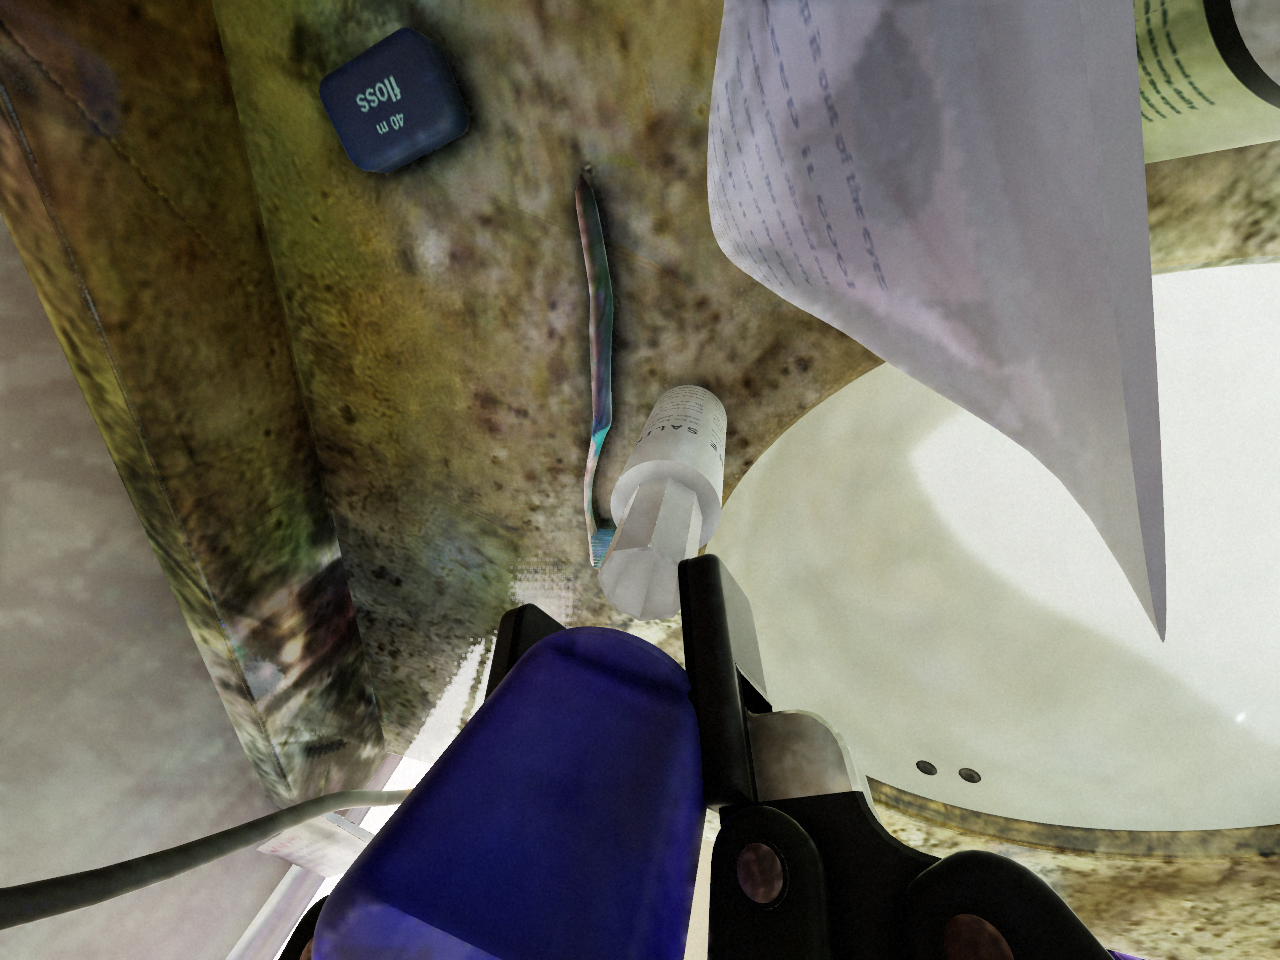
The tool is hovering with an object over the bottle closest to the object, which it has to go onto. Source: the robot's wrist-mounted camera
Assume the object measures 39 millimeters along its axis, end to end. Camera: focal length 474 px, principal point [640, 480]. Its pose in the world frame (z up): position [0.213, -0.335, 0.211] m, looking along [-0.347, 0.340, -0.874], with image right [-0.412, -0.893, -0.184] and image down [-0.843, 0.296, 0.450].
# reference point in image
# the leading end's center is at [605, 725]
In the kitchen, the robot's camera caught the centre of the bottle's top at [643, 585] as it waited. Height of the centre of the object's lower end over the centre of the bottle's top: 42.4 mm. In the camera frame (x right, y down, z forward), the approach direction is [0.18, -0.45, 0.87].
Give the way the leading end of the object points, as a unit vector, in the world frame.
[-0.25, 0.04, -0.97]
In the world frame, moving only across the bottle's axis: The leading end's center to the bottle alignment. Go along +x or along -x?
-x
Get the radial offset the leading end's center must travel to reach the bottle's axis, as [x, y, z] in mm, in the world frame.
[-5.2, 3.9, 0.0]
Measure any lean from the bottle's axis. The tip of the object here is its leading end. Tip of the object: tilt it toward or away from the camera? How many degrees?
Toward, 13°
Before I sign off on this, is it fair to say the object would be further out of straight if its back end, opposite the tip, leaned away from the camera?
No
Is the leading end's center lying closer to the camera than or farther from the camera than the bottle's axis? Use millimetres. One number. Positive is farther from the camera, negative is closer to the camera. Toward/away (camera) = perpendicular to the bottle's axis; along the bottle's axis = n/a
-6.6
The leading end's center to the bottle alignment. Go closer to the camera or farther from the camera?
Farther
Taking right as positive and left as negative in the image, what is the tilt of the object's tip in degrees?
7°
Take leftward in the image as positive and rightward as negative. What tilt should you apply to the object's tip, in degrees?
7°
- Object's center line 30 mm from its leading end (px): [513, 932]
